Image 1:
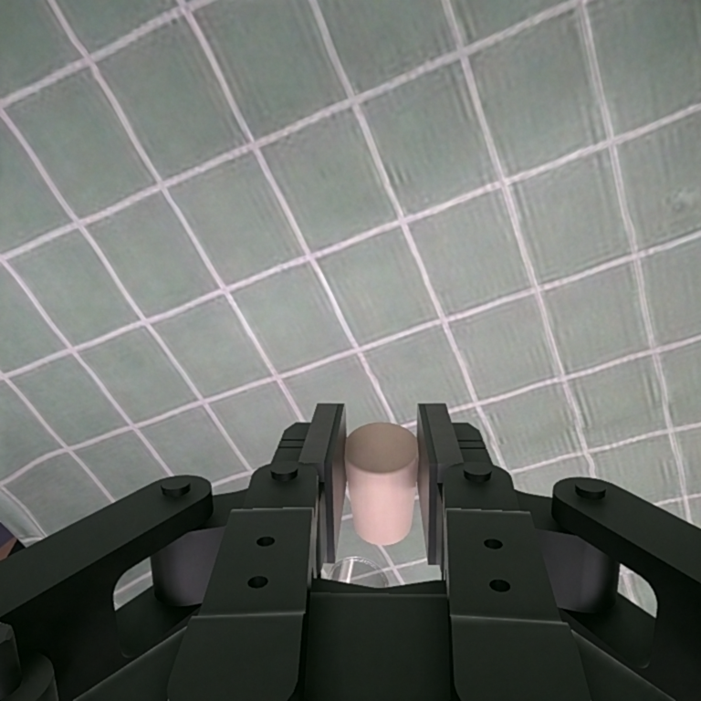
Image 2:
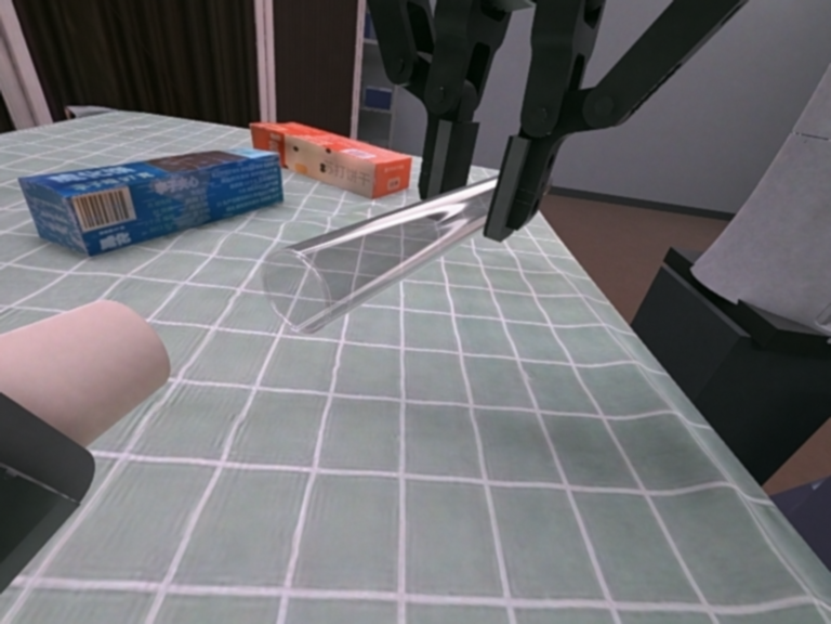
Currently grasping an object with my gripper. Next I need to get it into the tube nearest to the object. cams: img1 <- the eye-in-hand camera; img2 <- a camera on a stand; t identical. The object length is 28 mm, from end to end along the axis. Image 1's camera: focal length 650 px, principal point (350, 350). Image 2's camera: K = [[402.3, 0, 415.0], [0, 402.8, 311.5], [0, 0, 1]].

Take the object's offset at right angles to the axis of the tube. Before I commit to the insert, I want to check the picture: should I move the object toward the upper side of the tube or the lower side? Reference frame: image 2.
Move it toward the lower side in the picture.
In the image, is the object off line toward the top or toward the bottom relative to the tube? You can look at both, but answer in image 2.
Toward the top
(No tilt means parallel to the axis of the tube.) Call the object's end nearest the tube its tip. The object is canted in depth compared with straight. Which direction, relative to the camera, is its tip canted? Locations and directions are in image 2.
Away from the camera
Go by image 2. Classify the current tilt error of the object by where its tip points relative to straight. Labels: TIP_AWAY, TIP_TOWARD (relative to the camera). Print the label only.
TIP_AWAY
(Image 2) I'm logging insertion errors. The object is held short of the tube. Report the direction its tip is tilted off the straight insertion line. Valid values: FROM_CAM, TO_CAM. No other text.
FROM_CAM
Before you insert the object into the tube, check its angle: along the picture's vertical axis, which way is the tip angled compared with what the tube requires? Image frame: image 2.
Up
